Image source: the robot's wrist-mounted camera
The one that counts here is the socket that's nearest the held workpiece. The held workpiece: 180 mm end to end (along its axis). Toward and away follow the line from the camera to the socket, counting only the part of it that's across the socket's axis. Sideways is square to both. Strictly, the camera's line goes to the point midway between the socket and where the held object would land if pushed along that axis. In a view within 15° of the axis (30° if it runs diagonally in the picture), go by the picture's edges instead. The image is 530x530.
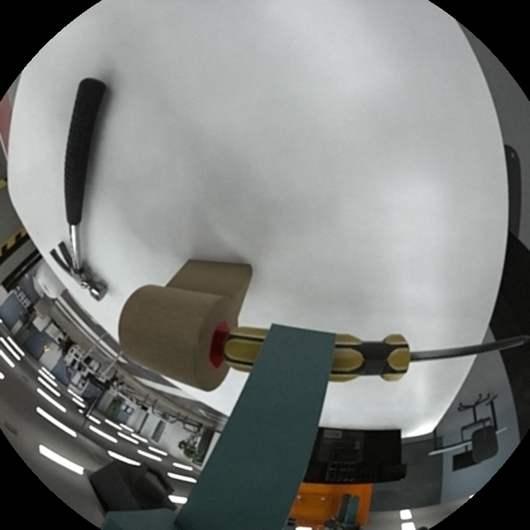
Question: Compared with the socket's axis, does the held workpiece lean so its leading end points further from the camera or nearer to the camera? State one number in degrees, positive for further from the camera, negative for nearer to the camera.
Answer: 1
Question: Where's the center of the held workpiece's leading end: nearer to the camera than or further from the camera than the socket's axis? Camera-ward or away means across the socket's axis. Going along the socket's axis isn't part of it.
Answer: Nearer
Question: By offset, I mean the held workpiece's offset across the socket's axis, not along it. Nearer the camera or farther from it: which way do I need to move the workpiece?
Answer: Farther from it.
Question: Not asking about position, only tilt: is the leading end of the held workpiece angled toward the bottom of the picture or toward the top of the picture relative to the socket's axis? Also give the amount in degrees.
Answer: 2° down
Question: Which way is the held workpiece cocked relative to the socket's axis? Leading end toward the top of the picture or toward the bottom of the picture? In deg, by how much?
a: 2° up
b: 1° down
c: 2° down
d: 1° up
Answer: c
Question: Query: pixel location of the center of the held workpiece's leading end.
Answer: [225, 346]
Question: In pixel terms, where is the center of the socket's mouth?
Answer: [220, 345]
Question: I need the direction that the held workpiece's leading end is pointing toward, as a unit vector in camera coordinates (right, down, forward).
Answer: [-0.97, -0.03, 0.25]
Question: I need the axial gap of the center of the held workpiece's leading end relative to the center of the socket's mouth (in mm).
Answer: 6
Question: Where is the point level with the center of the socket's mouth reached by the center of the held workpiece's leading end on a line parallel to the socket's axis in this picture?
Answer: [214, 343]
